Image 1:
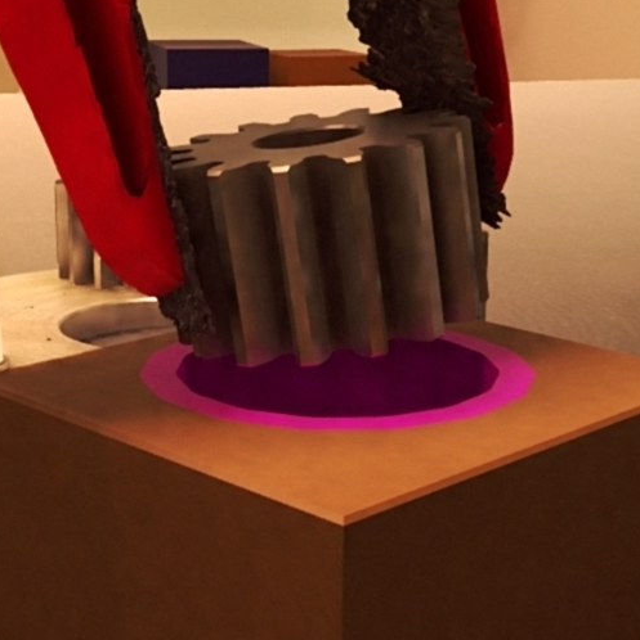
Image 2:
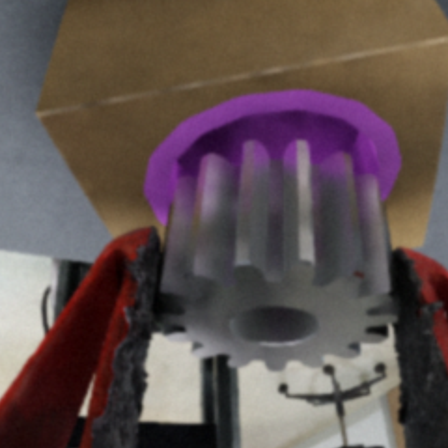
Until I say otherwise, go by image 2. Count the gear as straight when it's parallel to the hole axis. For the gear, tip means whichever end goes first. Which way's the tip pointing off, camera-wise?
Away from the camera.

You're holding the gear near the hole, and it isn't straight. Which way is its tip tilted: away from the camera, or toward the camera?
away

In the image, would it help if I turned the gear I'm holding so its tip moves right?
No

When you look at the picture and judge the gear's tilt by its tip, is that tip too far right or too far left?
The tip is too far right.

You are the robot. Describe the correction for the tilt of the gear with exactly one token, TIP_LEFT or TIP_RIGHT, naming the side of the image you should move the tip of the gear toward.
TIP_LEFT
